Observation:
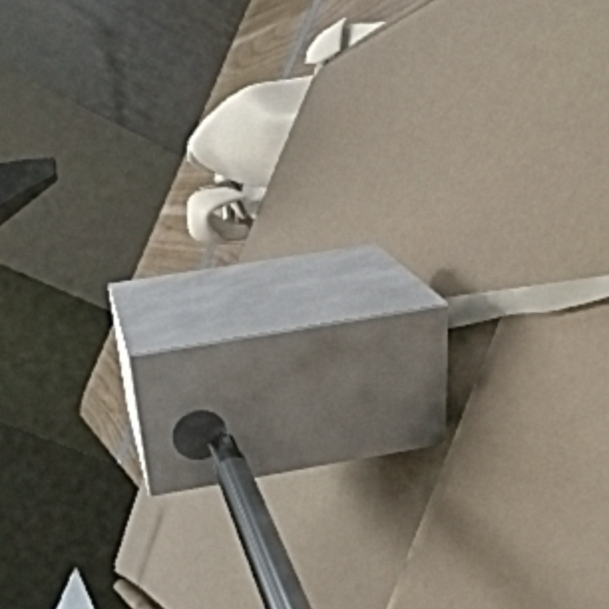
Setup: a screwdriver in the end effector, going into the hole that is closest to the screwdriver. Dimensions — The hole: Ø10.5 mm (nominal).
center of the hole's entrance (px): (199, 435)
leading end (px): (218, 436)
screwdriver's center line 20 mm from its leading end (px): (239, 489)
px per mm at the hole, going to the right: 5.3
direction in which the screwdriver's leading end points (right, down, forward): [-0.19, -0.44, 0.88]
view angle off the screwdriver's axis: 28 degrees
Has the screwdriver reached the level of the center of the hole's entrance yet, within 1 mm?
no
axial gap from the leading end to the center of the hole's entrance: 3.0 mm
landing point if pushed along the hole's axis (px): (215, 429)
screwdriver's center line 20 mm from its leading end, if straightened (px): (240, 489)
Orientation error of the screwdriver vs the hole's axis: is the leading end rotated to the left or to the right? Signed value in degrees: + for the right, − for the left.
0
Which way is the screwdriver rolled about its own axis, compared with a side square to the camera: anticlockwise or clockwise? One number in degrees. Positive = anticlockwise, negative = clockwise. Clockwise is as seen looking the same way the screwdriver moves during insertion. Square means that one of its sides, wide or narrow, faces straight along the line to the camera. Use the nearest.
-2
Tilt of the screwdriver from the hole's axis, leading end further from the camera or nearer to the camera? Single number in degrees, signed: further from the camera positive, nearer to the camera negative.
0
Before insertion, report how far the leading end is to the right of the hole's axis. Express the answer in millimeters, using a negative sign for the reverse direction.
3.2
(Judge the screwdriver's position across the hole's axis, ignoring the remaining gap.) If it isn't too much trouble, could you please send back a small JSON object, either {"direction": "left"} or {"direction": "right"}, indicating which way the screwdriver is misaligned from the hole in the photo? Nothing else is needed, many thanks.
{"direction": "right"}
